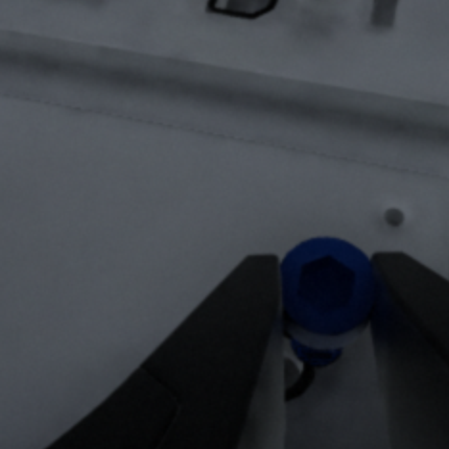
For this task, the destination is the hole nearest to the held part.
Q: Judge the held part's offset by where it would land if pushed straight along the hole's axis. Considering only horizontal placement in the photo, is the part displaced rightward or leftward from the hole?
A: It's displaced rightward.
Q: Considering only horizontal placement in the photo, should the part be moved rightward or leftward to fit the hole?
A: It should be moved leftward.
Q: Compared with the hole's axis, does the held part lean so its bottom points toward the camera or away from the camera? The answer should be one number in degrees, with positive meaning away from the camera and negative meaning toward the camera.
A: 8.1
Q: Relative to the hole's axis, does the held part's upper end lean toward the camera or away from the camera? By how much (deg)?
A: 8.1° toward
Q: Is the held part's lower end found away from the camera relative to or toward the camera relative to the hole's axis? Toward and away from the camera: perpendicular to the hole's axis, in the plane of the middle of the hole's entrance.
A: Away
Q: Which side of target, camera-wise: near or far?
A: Far.
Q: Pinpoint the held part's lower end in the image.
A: (317, 340)
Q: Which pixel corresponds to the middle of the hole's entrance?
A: (272, 361)
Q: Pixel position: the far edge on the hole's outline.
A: (274, 332)
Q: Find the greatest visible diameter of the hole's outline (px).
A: 61
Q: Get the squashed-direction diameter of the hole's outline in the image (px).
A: 59
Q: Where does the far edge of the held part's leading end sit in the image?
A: (318, 314)
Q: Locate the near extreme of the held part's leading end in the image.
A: (316, 368)
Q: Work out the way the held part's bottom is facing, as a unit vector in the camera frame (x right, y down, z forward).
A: [0.05, 0.51, 0.86]
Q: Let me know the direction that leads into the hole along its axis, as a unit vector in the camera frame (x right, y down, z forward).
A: [0.04, 0.63, 0.78]
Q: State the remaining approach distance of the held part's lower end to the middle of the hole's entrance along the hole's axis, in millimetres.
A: 2.5 mm
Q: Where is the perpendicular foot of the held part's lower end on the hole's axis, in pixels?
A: (272, 355)
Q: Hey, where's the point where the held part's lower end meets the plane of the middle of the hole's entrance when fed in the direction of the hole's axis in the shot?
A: (316, 347)
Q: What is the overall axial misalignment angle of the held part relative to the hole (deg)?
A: 8.2
